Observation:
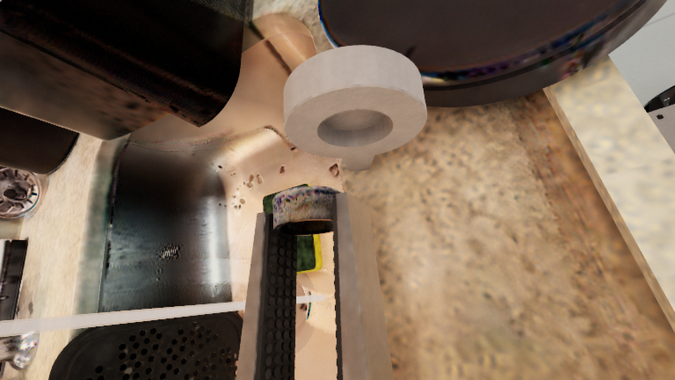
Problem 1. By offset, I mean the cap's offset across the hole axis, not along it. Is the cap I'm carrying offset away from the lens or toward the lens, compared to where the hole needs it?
It's offset away from the lens.
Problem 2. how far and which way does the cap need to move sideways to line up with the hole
21 mm right
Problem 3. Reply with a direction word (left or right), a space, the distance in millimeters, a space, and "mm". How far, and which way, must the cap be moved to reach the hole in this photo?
right 21 mm
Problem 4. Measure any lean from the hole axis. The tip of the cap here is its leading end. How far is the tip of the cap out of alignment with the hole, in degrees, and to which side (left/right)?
2 degrees, left
